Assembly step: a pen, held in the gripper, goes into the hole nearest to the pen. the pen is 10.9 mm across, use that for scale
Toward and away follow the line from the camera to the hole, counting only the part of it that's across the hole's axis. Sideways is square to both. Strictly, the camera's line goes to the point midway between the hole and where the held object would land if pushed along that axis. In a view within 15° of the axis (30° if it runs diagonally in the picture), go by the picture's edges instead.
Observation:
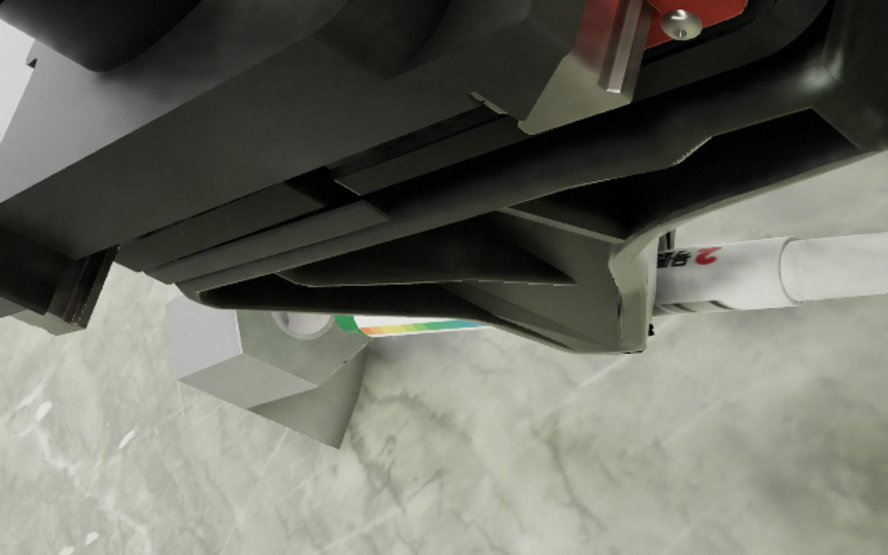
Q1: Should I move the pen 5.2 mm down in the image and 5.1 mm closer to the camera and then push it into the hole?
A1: No. That move goes the wrong way. Tilt the pen's rear end 10.8 deg up in the image and 10.0 deg closer to the camera, pivoting on its leading end. Shift the pen 5.2 mm up in the image and 5.1 mm closer to the camera. Then slide it straight in.

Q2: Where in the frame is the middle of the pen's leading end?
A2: [349, 311]

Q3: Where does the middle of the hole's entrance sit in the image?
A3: [303, 303]

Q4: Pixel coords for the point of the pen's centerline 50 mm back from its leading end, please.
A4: [533, 294]

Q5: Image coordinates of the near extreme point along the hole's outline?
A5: [277, 314]

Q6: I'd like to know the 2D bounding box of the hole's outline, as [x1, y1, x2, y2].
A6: [274, 272, 332, 333]

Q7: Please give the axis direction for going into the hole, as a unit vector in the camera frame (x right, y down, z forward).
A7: [-0.50, 0.20, 0.84]

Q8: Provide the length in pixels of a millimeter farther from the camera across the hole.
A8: 4.4

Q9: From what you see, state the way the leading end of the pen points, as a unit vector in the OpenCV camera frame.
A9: [-0.69, 0.08, 0.72]

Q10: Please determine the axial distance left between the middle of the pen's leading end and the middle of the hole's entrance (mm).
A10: 7.2 mm

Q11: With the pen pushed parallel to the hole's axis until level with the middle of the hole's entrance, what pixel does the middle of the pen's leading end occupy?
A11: [334, 317]

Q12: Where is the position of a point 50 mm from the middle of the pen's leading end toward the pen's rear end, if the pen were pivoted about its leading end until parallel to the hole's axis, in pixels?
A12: [480, 258]

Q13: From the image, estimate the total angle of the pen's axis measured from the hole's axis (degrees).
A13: 14.7 deg
